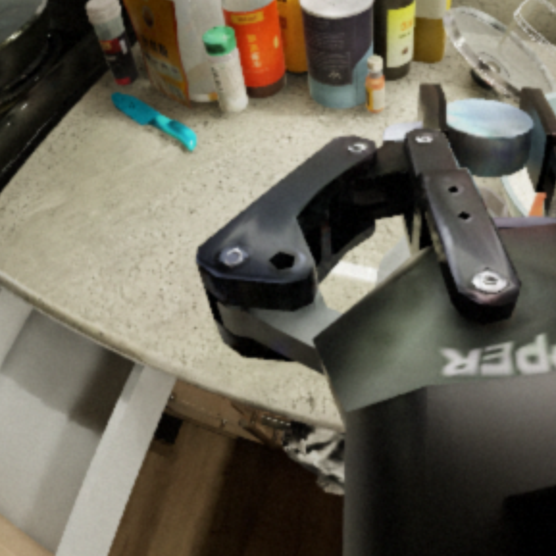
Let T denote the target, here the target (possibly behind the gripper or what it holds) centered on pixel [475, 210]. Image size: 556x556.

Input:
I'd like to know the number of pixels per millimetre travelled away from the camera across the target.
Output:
2.0

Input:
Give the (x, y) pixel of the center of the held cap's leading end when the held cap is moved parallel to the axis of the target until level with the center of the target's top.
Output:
(470, 205)

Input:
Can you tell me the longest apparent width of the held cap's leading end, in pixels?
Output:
94 px

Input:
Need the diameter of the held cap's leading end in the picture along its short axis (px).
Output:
43 px

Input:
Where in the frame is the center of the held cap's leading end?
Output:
(481, 154)

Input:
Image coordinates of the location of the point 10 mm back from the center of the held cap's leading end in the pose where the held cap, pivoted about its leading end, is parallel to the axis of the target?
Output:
(485, 132)

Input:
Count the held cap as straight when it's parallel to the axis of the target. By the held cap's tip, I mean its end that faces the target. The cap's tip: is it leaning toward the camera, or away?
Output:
toward

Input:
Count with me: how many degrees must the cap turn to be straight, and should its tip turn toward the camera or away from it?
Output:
18 degrees, away from the camera.

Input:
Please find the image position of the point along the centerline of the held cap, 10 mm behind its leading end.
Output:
(484, 127)

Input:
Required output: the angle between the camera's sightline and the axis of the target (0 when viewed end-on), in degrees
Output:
39°

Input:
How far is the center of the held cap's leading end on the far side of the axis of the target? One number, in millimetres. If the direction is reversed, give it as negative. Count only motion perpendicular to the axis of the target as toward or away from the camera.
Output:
+1.8

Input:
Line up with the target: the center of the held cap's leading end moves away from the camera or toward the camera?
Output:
Toward
